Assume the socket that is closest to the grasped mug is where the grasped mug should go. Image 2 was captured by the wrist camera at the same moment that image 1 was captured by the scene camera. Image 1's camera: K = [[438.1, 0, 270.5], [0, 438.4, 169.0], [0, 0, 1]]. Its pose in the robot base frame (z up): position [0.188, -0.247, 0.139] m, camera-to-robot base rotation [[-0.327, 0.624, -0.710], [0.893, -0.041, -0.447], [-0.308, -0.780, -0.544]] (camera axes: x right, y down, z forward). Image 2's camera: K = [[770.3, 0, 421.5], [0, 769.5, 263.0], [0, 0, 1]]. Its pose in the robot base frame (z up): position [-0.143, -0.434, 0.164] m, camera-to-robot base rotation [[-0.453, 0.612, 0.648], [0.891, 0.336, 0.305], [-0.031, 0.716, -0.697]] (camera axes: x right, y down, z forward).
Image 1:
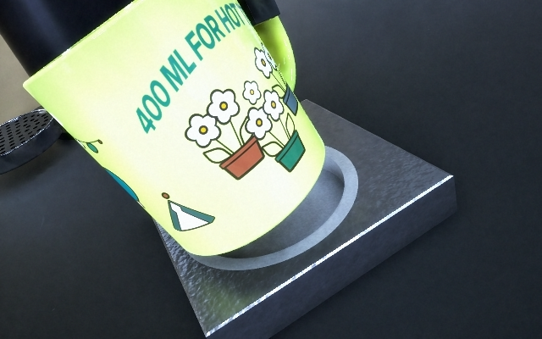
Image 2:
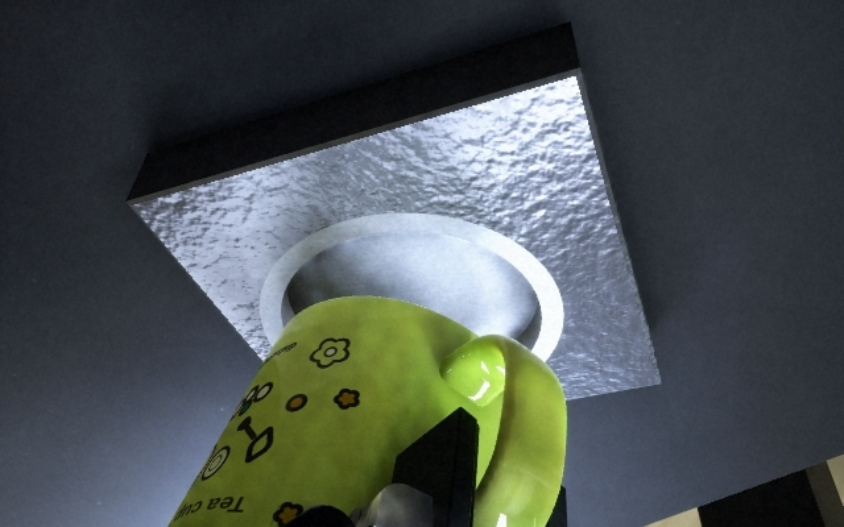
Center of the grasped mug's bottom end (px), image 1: (250, 188)
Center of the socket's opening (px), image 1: (265, 196)
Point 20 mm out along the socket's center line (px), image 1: (252, 167)
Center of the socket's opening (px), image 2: (411, 324)
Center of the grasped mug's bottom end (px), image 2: (398, 389)
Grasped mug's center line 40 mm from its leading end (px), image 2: (357, 495)
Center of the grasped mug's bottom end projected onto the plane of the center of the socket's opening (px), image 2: (400, 348)
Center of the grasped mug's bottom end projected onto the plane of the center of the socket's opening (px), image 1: (261, 213)
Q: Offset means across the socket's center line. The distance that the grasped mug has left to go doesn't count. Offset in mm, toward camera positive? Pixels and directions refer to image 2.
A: -12.6 mm
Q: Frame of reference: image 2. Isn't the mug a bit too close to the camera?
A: No
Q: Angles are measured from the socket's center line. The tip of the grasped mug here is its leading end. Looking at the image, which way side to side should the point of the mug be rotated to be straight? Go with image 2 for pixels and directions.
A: Left
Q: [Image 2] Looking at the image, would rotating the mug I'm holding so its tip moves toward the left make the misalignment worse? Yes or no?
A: No
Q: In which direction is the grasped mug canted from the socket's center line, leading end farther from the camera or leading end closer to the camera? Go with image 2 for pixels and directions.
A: Farther
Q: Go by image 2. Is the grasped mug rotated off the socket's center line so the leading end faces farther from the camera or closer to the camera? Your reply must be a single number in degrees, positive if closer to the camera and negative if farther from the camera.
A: -4
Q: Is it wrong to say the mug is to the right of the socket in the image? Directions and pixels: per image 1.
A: Yes
